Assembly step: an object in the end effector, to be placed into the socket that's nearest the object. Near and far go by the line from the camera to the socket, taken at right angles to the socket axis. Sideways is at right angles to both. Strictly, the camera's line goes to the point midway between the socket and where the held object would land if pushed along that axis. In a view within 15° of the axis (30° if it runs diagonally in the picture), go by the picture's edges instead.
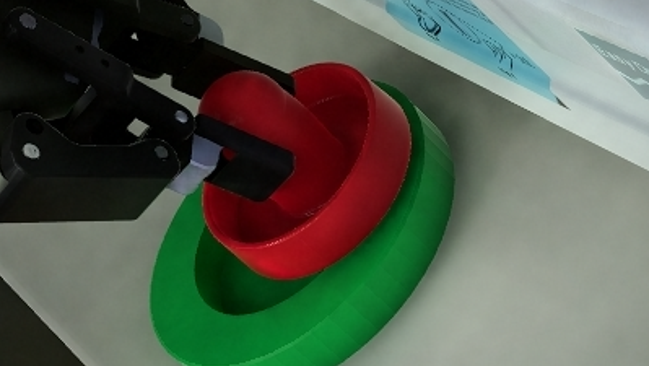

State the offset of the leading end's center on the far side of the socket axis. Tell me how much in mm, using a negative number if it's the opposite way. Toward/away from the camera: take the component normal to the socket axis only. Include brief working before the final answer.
Leading end at (323, 185), socket at (281, 218)
Gap along the axis ≈ 2.9 mm
Pushed straight in, it lands at (328, 189)
Its miss has a component of 15.2 px toward the camera
Scale that way ≈ 1.65 px/mm
Offset = 15.2 / 1.65 = 9.2 mm
Answer: -9.2

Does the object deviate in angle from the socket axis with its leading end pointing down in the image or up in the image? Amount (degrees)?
2 degrees up

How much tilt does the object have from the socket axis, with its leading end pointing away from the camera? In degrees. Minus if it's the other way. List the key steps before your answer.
If it were straight, the object would be seen about 56° from end-on
It's seen about 52° from end-on
Its tail end leans 56 - 52 = 4° toward the camera, so its leading end points away from the camera
Answer: 4
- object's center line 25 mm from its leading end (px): (277, 146)
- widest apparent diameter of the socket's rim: 226 px
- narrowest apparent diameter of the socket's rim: 126 px
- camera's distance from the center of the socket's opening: 74.1 cm
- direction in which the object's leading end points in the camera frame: [0.60, 0.53, 0.60]
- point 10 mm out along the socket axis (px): (263, 202)
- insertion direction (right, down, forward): [0.60, 0.58, 0.55]
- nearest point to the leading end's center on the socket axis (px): (276, 214)
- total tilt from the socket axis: 4 degrees
